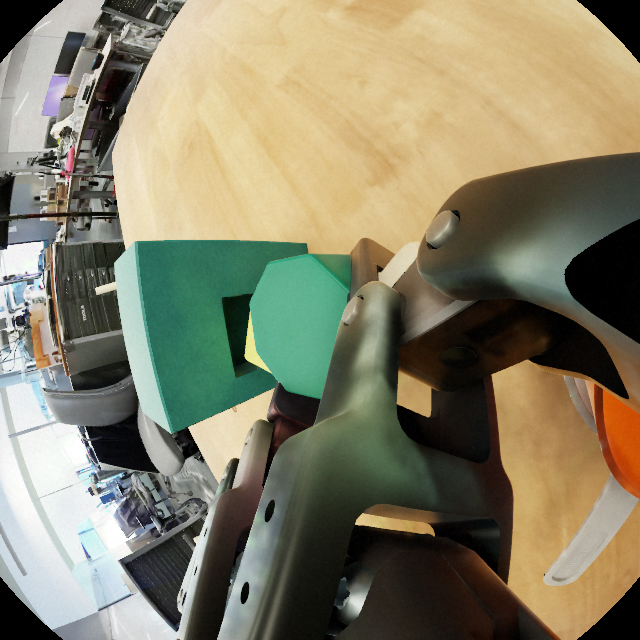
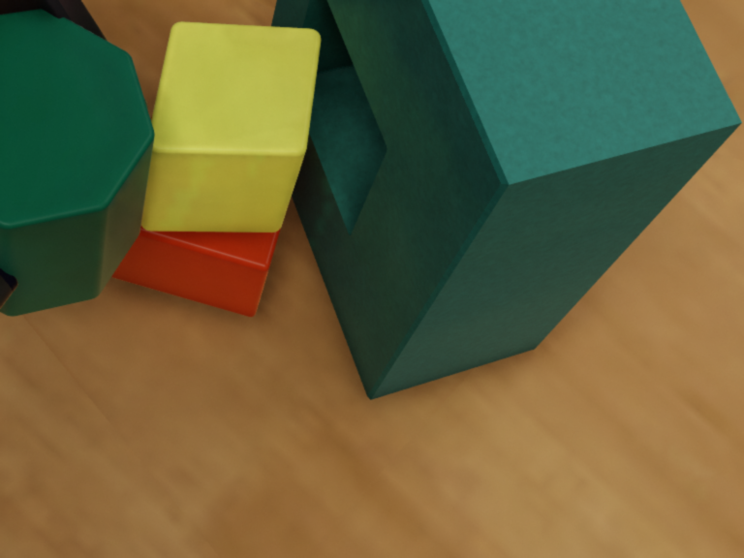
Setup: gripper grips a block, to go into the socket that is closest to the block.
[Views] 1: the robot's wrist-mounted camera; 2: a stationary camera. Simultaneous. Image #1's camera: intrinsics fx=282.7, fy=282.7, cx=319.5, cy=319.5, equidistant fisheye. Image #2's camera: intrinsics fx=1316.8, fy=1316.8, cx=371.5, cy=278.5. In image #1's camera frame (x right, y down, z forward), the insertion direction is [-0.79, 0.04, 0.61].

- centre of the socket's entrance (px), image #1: (258, 330)
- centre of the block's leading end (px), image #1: (293, 317)
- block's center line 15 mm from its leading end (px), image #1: (327, 317)
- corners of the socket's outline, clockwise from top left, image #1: (221, 297), (280, 289), (290, 357), (235, 378)
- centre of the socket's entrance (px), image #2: (333, 111)
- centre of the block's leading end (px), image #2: (136, 148)
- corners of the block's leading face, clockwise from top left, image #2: (129, 44), (158, 142), (143, 241), (117, 153)
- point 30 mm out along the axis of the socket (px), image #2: (188, 145)
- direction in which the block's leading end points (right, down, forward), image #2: [0.92, -0.21, 0.32]
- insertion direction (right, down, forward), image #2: [0.92, -0.26, 0.30]
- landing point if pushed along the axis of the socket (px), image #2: (365, 95)
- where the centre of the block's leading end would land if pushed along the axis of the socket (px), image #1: (225, 322)

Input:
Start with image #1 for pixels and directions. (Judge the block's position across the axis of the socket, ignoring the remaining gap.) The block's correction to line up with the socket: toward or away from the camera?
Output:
Away

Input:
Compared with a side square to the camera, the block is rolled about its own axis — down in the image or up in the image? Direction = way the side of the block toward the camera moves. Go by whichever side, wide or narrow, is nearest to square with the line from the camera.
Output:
down

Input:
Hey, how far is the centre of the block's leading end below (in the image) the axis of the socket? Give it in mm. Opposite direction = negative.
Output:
-5

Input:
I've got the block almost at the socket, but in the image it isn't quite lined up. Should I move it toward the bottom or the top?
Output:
bottom

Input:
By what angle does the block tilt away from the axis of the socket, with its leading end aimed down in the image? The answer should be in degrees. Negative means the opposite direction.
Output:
-2

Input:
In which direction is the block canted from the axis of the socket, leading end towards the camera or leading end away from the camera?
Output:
away

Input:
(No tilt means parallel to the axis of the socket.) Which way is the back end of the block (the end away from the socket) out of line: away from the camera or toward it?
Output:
Toward it

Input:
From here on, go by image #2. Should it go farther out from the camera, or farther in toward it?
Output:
Farther out from the camera, 21 mm.

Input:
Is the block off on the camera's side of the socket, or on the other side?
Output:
the camera's side
